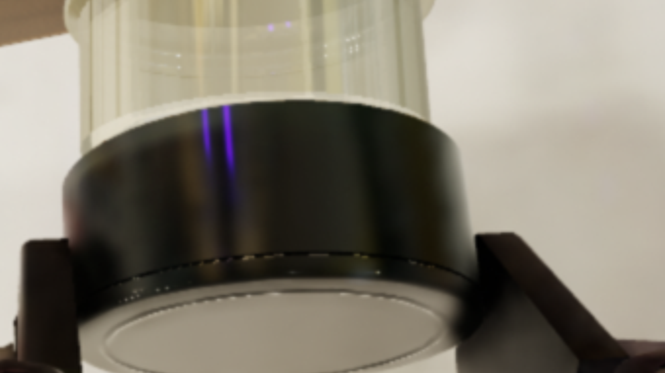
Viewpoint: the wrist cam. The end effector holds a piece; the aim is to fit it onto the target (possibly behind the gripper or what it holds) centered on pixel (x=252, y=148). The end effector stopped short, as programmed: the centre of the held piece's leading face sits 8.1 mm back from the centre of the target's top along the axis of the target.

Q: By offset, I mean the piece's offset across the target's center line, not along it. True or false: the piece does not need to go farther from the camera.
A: False

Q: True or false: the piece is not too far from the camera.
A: True

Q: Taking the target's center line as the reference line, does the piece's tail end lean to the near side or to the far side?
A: Near side

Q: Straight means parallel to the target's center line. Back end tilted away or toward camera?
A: toward

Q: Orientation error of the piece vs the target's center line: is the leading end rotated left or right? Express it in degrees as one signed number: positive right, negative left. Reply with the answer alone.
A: -1.7

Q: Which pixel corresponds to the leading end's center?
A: (258, 185)

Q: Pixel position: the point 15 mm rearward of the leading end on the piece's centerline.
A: (266, 289)

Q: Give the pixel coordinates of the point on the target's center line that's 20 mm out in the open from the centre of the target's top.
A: (259, 282)

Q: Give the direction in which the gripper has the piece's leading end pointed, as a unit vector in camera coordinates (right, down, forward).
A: [-0.02, -0.93, 0.37]

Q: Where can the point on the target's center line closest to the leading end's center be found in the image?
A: (255, 202)

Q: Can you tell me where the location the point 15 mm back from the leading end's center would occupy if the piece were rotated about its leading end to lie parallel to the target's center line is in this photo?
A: (263, 293)

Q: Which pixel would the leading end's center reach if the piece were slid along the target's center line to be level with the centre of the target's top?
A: (255, 129)
